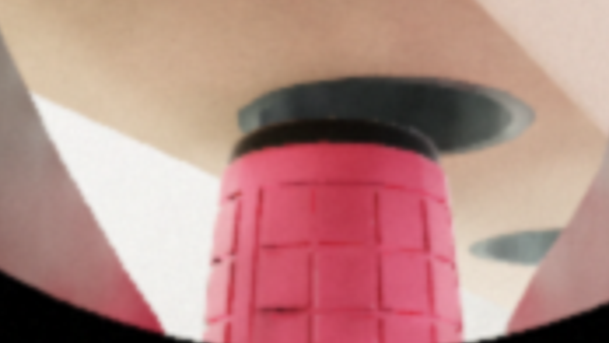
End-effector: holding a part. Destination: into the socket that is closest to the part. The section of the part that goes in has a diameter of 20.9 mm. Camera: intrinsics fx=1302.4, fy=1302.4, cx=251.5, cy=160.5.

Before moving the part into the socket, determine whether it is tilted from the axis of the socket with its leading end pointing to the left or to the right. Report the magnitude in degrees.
0 degrees
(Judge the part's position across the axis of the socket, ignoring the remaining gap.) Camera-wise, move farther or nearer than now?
Farther
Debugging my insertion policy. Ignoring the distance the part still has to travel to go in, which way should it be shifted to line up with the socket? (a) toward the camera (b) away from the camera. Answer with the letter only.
b
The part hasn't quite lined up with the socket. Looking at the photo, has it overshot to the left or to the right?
It has overshot to the left.
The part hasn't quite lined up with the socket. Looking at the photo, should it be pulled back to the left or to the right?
It should be pulled back to the right.
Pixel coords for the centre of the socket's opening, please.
(383, 122)
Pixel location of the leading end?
(333, 135)
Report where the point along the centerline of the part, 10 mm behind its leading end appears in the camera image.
(333, 249)
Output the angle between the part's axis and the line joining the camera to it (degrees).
73 degrees
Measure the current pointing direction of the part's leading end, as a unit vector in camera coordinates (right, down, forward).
[0.02, -0.96, 0.28]
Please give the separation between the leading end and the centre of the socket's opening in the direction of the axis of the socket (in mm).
2.1 mm
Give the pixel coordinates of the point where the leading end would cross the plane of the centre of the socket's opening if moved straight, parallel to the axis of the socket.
(333, 112)
